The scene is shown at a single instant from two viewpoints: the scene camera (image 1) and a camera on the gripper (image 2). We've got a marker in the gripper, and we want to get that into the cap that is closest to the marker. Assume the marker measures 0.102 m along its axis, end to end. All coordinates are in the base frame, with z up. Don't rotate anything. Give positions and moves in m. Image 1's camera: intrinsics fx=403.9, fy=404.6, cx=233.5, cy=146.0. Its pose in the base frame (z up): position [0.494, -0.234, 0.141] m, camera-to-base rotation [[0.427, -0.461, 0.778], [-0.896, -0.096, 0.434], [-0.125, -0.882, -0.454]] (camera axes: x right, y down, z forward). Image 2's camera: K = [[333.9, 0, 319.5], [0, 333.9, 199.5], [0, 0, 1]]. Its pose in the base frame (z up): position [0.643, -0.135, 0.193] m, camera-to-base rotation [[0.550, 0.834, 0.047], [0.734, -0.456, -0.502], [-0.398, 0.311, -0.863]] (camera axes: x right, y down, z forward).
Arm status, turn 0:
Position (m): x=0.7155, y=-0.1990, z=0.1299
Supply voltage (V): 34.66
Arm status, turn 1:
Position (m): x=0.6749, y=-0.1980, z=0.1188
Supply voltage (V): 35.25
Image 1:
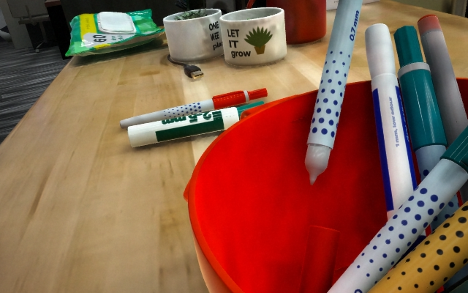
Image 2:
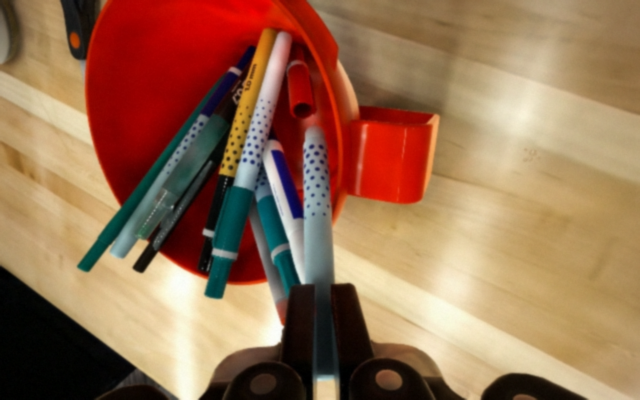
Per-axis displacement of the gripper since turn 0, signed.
x=-0.0406, y=0.0010, z=-0.0111

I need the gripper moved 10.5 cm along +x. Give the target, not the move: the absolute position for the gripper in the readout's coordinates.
x=0.7799, y=-0.1980, z=0.1188

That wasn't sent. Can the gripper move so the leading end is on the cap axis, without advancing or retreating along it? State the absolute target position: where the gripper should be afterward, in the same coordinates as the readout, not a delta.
x=0.6760, y=-0.2052, z=0.1177
